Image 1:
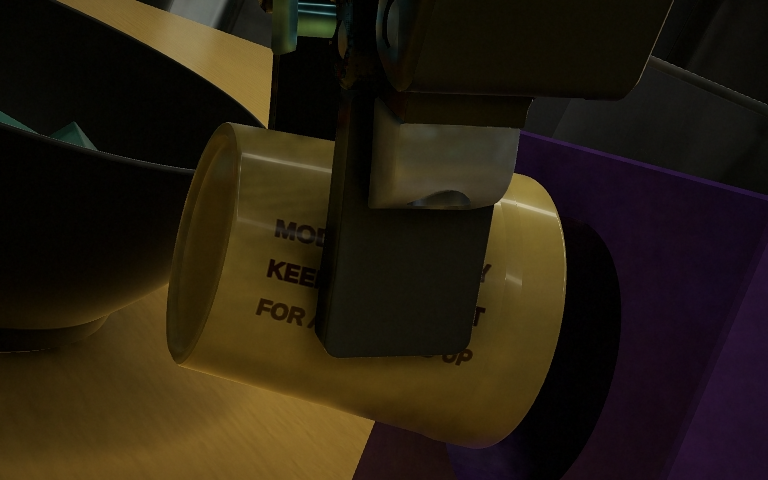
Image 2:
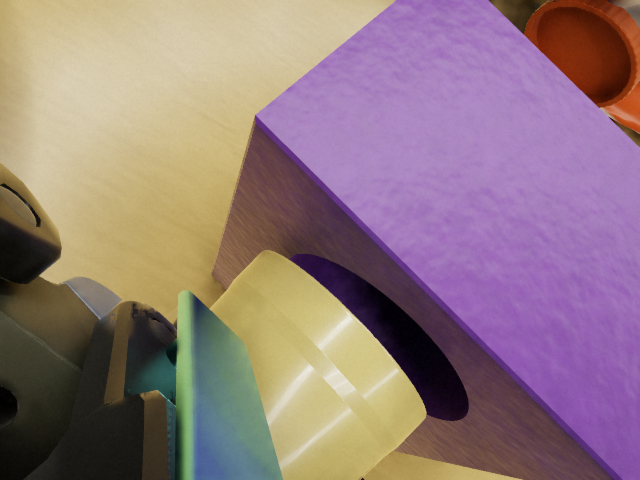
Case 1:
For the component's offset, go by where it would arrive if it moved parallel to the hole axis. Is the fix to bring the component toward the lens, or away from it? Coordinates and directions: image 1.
Toward the lens, 5 mm.
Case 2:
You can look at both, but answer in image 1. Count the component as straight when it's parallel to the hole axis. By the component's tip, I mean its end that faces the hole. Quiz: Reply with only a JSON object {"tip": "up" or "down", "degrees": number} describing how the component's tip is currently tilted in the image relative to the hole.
{"tip": "up", "degrees": 6}
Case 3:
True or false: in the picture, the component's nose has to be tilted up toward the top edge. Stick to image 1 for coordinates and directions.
False
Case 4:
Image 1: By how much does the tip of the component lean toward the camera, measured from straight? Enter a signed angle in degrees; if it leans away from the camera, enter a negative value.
3°
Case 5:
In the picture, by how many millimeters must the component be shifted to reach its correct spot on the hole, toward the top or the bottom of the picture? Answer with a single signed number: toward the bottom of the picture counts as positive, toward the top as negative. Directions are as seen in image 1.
+6 mm
